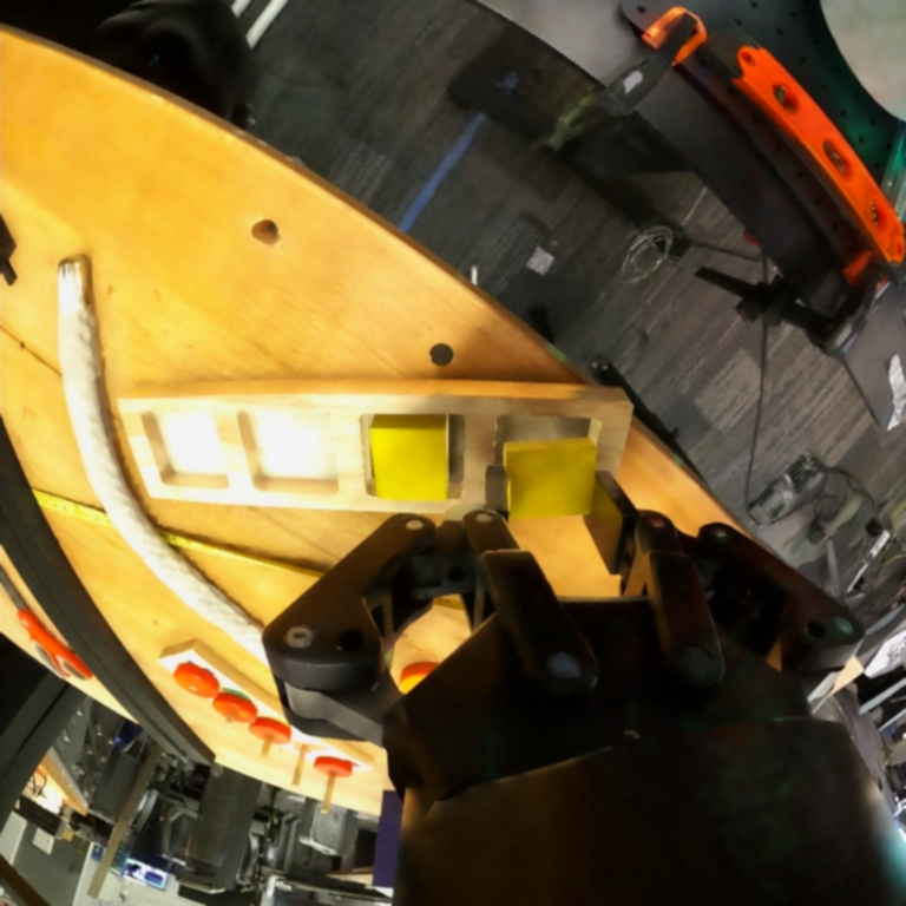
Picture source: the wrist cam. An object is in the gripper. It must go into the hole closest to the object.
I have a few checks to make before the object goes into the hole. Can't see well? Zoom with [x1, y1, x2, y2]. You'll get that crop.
[440, 340, 670, 570]
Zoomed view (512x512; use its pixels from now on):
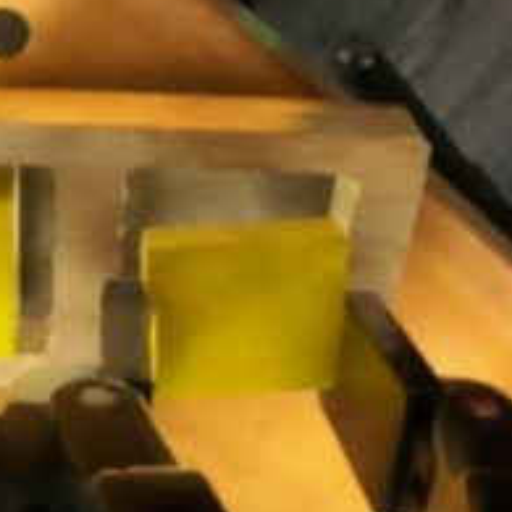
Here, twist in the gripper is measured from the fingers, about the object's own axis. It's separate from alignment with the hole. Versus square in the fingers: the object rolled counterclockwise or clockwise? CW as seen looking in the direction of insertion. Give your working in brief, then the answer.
Across its leading end, its midline runs from (141, 302) to (331, 290)
Square in the fingers, that would run from (141, 292) to (330, 300)
So it's rolled about 7° counterclockwise
Answer: counterclockwise
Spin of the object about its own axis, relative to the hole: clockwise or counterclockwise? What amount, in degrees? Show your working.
Across its leading end, its midline runs from (141, 302) to (331, 290)
Matched to the hole, that would run from (141, 293) to (330, 300)
So it's rolled about 6° counterclockwise
Answer: 6° counterclockwise
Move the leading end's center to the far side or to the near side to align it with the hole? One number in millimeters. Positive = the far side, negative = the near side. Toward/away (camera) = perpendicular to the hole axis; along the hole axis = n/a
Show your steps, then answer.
Leading end at (237, 296), hole at (232, 269)
Gap along the axis ≈ 8.8 mm
Pushed straight in, it lands at (230, 268)
Its miss has a component of 1.4 px to the near side
Scale that way ≈ 4.82 px/mm
Offset = 1.4 / 4.82 = 0.3 mm
Answer: 0.3
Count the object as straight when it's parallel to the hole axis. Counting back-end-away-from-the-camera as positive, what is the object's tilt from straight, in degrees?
-11 degrees
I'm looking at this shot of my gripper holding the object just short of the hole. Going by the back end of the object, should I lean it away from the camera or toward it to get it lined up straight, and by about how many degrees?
Away from the camera, 11°
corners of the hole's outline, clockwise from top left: (126, 165), (359, 174), (321, 359), (111, 356)
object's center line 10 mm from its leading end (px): (246, 320)
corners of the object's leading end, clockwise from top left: (137, 228), (333, 216), (329, 360), (144, 373)
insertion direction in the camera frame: [0.02, -0.52, 0.85]
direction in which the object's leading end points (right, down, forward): [0.04, -0.34, 0.94]
